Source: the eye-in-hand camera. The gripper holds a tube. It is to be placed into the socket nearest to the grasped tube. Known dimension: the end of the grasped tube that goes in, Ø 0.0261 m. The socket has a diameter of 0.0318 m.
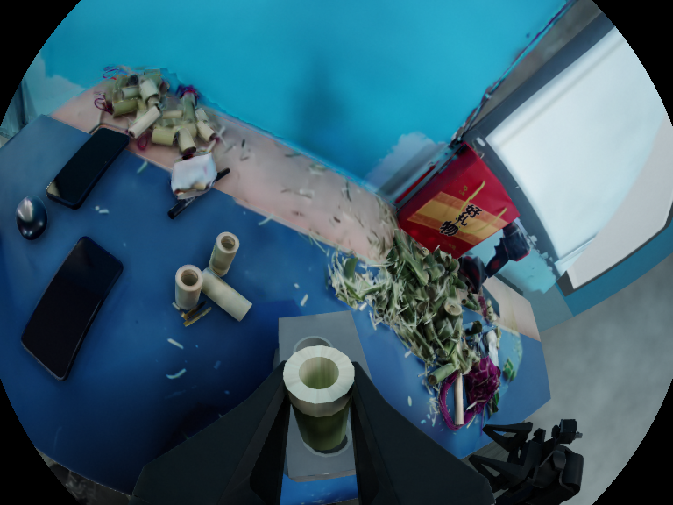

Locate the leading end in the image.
(322, 430)
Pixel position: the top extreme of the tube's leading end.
(323, 411)
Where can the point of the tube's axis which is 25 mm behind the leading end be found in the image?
(321, 413)
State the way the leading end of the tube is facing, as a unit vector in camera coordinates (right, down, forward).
[-0.02, 0.88, 0.48]
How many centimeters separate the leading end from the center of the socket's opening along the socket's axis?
Unclear at this size: probably 1.80 to 3.80 cm. A closer look would settle it.
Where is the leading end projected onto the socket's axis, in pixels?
(325, 419)
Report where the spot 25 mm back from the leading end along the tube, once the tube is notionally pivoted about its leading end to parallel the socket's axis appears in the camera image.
(321, 417)
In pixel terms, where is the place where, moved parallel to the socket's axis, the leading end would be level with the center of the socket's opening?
(324, 442)
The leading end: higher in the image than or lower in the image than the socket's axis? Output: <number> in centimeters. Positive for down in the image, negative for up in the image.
0.73
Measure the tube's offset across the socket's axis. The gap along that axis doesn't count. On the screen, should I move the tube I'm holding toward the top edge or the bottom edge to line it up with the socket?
top
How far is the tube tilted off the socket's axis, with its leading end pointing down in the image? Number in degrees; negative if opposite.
4
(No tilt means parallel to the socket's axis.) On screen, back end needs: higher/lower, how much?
Lower, 4°
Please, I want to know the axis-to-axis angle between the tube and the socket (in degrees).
4
